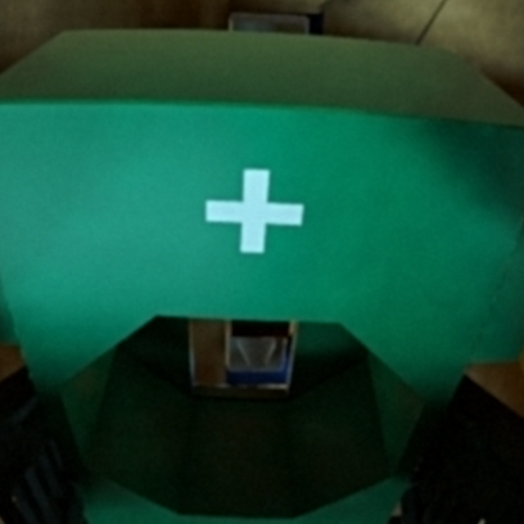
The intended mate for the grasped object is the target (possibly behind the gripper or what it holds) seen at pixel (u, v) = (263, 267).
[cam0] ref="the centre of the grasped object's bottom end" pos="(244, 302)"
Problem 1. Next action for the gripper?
Tilt the grasped object's tail end 4° nearer to the camera, pivoting on its leading end. Shift the grasped object 4.1 mm to the right and 3.4 mm further from the camera. Then slide it straight on.
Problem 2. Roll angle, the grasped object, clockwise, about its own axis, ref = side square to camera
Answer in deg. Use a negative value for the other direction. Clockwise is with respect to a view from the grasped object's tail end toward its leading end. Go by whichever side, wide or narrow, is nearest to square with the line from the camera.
+1
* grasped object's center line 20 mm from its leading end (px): (242, 382)
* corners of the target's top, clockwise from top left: (230, 177), (306, 179), (291, 340), (228, 339)
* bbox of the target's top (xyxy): [228, 177, 306, 340]
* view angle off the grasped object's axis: 41°
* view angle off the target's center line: 33°
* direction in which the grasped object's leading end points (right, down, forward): [0.01, -0.53, 0.85]
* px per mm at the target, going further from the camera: 3.8
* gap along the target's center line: 17.6 mm
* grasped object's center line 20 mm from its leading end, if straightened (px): (243, 376)
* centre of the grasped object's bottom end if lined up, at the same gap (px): (265, 316)
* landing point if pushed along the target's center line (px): (244, 253)
